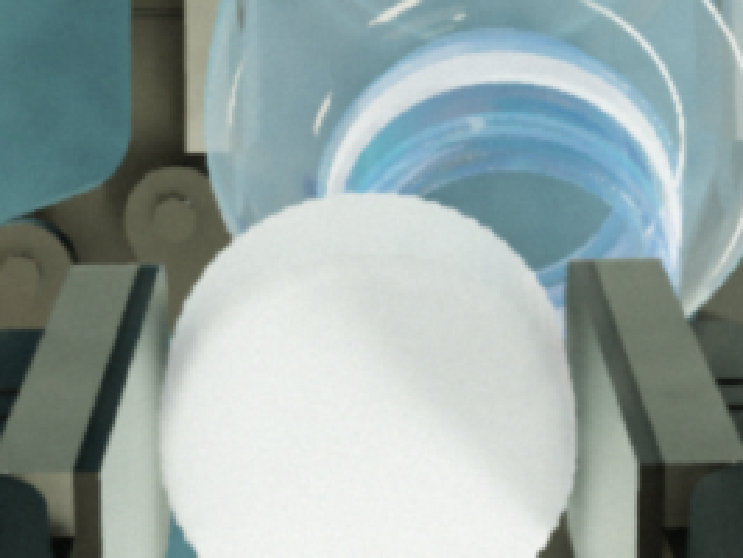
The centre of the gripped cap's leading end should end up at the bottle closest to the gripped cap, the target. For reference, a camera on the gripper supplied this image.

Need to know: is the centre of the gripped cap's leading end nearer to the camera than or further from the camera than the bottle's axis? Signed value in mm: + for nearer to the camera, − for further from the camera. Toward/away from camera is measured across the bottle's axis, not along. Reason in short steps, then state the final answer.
Leading end at (368, 379), bottle at (508, 302)
Gap along the axis ≈ 8.8 mm
Pushed straight on, it lands at (370, 319)
Its miss has a component of 14.2 px further from the camera
Scale that way ≈ 10.5 px/mm
Offset = 14.2 / 10.5 = 1.4 mm
Answer: -1.4
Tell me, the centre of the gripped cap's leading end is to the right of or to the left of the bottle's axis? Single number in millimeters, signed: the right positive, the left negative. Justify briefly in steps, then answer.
Leading end at (368, 379), bottle at (508, 302)
Gap along the axis ≈ 8.8 mm
Pushed straight on, it lands at (370, 319)
Its miss has a component of 138.6 px to the left
Scale that way ≈ 12.1 px/mm
Offset = 138.6 / 12.1 = 11.5 mm
Answer: -11.5
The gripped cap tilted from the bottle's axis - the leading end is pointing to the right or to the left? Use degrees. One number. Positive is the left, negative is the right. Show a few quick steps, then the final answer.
Leading end at (368, 379)
10 mm back along its center line: (368, 439)
If it were straight, that would be at (365, 456)
The difference has a component of 2.8 px to the right
At about 13.48 px/mm, that's 2.8 / 13.48 = 0.2 mm
Its back end leans asin(0.2 / 10) = 1° that way, so its leading end points to the left
Answer: 1
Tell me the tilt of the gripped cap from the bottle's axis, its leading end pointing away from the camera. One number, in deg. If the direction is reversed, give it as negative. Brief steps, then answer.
Leading end at (368, 379)
10 mm back along its center line: (368, 439)
If it were straight, that would be at (365, 456)
The difference has a component of 15.5 px nearer to the camera
At about 11.41 px/mm, that's 15.5 / 11.41 = 1.4 mm
Its back end leans asin(1.4 / 10) = 8° that way, so its leading end points further from the camera
Answer: 8
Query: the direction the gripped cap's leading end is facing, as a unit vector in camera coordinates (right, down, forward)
[0.00, -0.21, 0.98]
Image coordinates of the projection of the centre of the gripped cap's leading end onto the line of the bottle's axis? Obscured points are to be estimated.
(513, 361)
